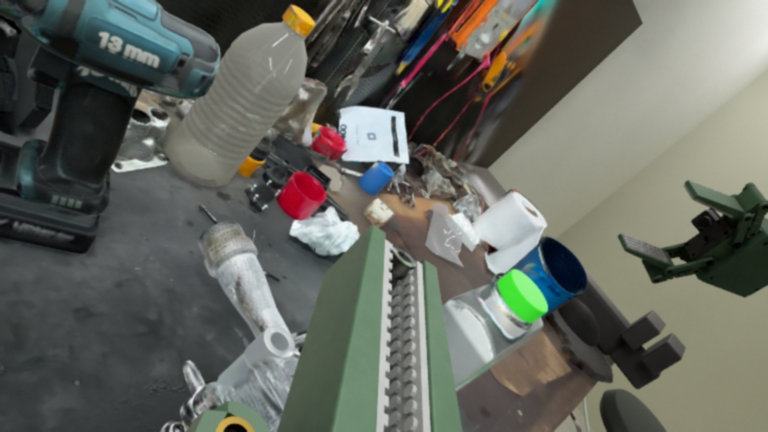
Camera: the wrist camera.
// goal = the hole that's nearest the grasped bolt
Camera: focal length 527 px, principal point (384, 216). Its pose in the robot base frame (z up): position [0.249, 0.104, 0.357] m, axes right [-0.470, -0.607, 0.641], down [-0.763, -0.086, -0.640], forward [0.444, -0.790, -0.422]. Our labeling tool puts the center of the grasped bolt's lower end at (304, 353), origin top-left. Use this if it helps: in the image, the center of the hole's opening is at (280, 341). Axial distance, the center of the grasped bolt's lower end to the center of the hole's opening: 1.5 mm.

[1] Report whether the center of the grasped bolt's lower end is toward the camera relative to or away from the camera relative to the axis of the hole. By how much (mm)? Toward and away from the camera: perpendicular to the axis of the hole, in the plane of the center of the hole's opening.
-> 2.7 mm away
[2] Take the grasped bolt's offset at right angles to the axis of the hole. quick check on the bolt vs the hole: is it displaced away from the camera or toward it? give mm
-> away from the camera, 2.7 mm
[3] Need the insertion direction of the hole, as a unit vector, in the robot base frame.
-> [0.00, 0.00, -1.00]
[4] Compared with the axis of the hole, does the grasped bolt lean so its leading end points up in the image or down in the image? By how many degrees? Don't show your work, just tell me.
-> 1° down
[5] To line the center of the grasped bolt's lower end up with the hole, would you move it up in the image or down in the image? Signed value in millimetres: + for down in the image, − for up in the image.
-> -8.3
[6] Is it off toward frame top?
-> No
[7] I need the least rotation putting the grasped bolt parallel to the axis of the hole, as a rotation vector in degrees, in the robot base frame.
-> [0, -1, 0]
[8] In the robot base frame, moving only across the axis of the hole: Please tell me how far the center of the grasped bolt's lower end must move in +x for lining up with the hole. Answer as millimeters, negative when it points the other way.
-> 6.3
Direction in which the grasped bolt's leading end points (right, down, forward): [-0.63, 0.66, 0.42]
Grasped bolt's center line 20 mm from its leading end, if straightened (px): (343, 318)
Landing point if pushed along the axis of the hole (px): (302, 356)
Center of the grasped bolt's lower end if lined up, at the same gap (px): (282, 338)
